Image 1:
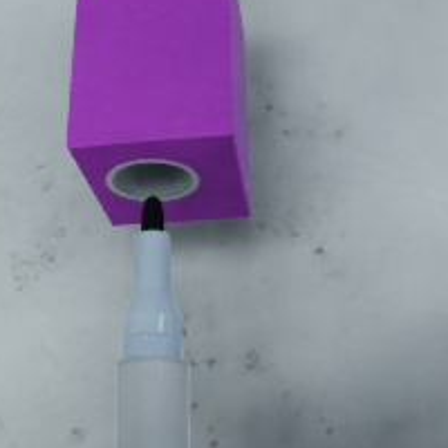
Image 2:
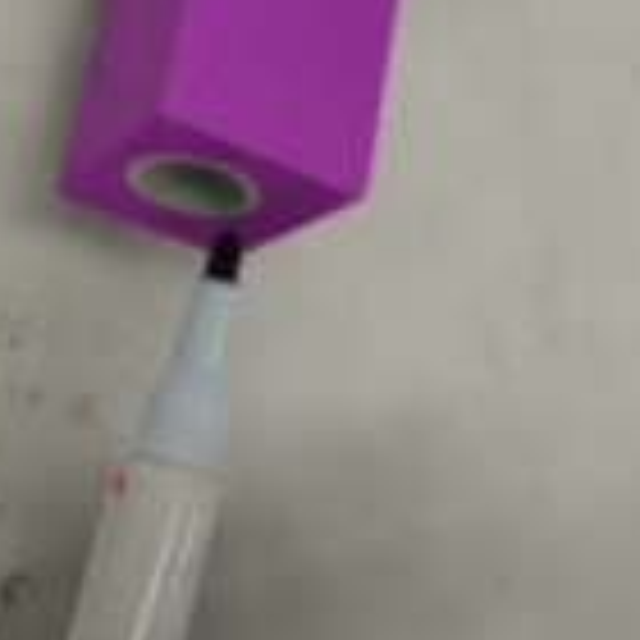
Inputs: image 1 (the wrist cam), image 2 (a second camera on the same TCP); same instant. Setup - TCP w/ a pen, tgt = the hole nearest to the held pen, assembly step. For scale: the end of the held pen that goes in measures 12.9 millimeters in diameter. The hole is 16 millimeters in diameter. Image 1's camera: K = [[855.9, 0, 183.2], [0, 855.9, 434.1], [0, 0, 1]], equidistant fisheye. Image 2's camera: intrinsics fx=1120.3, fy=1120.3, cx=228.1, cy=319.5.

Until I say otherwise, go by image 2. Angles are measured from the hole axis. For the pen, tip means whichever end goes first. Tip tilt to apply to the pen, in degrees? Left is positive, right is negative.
+3°

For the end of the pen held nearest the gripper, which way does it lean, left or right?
left

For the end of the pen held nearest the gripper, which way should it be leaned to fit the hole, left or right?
right

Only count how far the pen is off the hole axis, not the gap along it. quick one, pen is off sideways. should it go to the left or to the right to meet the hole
to the left

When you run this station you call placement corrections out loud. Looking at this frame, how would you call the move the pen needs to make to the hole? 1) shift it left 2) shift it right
1

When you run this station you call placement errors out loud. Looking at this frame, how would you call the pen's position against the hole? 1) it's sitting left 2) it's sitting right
2

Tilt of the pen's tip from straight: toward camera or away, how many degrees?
Toward, 5°

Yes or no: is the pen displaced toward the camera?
Yes
